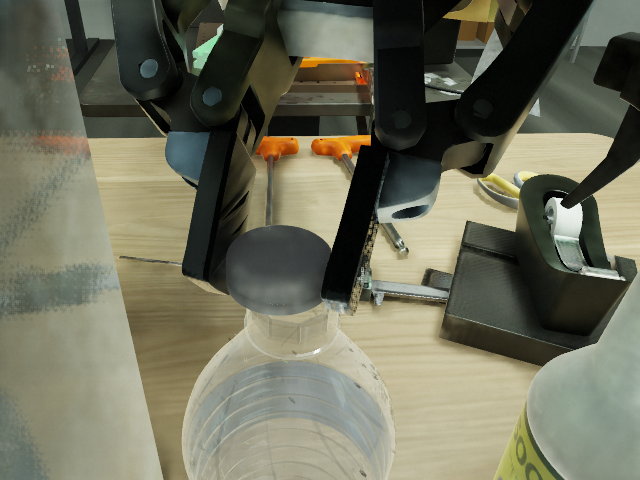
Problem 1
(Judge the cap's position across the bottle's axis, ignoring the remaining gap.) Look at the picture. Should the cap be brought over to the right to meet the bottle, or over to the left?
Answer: right
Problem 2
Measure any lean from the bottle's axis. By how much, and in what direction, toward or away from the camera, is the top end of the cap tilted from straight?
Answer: 2° away from the camera
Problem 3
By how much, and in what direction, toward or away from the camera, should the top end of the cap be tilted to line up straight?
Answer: 2° toward the camera
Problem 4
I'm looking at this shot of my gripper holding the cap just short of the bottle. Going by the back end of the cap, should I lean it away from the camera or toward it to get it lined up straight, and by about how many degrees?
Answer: Toward the camera, 2°
